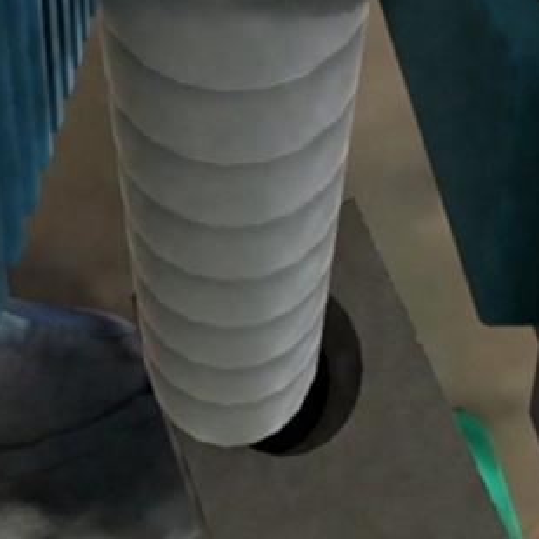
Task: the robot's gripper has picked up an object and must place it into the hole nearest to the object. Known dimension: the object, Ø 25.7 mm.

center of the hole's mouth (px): x=284, y=361
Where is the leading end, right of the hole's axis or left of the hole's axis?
left
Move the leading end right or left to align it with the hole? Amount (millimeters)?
right, 11 mm
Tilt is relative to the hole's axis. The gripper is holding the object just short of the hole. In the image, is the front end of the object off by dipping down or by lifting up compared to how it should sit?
down
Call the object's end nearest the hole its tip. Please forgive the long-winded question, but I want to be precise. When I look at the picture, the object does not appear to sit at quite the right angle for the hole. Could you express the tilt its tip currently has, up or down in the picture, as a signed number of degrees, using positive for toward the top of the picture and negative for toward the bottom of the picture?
-17.7°
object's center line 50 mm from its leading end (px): x=232, y=166
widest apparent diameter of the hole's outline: 180 px
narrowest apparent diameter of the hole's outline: 157 px
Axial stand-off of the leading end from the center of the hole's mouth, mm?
Hard to tell from nearly end-on: roughly 19 to 37 mm. A side view would settle it.
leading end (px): x=232, y=353
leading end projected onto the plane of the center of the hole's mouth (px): x=223, y=365
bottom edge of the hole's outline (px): x=285, y=457
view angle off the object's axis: 22.6°
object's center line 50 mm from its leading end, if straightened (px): x=264, y=308
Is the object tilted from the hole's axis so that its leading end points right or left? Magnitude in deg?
right, 4.1°
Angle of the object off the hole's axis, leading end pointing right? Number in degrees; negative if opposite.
4.1
